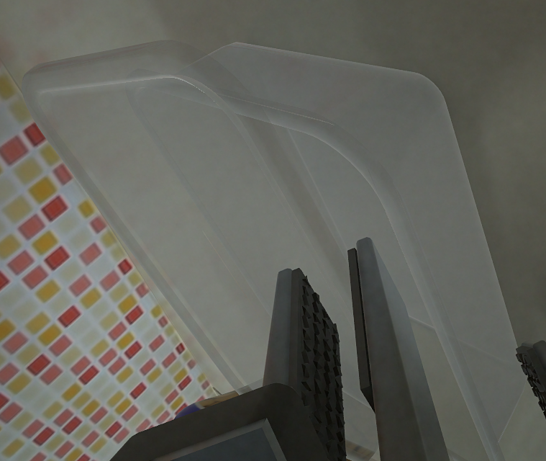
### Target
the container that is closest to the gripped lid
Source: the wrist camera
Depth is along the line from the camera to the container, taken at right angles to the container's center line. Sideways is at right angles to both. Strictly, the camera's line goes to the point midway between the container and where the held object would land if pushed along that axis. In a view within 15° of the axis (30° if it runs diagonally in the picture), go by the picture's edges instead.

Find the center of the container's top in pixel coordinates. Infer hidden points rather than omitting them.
[322, 298]
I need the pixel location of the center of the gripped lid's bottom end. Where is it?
[247, 290]
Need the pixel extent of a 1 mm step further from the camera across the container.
0.9
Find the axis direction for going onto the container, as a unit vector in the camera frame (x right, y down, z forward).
[0.62, -0.67, 0.41]
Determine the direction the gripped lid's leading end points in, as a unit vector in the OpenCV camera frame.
[0.58, -0.63, 0.52]
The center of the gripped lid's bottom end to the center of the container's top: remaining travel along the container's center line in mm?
16.0 mm
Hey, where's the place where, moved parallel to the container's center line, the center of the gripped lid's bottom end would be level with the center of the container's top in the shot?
[280, 256]
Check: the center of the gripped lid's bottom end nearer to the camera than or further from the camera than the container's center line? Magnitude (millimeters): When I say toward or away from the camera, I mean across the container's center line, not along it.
1.1 mm nearer
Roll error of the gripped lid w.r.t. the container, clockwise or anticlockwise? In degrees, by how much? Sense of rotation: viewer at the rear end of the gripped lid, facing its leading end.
9° anticlockwise
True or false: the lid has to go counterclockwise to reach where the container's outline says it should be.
False.
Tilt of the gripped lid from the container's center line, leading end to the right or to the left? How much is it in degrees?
0°
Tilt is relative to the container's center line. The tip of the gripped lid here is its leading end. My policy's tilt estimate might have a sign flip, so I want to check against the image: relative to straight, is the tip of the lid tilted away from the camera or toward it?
The tip is tilted away from the camera.
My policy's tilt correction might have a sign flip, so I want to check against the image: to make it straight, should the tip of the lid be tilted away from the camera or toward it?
The tip should be tilted toward the camera.
